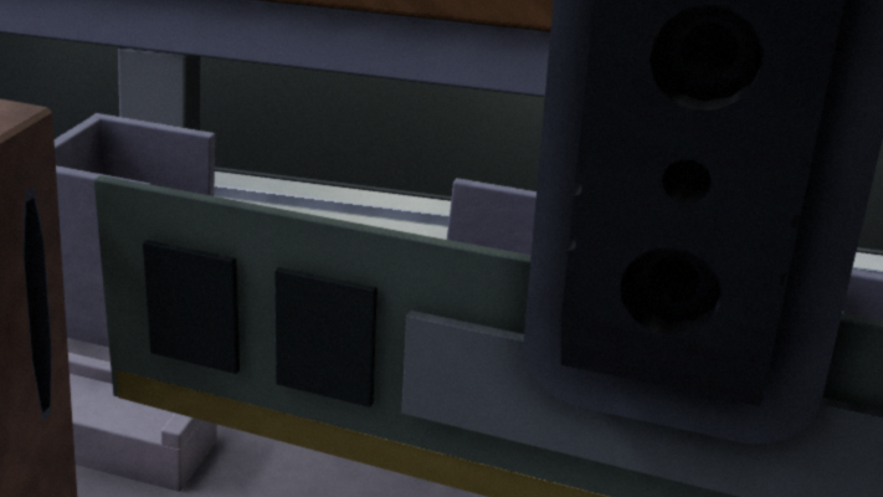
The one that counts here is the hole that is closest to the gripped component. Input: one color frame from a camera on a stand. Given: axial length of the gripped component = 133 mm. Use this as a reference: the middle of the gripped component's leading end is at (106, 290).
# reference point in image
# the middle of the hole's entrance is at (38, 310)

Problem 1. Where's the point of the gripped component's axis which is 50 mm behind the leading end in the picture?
(591, 401)
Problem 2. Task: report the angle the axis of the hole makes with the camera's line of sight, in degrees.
62 degrees
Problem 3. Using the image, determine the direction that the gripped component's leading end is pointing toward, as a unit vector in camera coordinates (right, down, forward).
[-0.91, -0.19, 0.36]
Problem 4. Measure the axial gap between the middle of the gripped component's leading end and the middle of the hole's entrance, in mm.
8.3 mm
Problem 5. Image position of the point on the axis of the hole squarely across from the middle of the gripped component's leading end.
(108, 326)
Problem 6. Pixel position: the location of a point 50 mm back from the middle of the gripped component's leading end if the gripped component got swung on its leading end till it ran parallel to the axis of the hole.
(595, 398)
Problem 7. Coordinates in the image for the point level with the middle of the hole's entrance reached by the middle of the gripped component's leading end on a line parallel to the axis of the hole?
(35, 274)
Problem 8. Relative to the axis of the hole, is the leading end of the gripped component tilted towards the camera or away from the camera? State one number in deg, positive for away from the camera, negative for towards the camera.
6
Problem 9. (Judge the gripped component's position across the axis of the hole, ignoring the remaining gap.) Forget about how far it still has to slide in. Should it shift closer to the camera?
No
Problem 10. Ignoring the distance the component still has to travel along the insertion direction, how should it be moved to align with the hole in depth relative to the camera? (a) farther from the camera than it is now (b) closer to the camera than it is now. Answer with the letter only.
a
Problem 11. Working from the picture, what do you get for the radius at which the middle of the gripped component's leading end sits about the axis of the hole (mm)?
4.3 mm
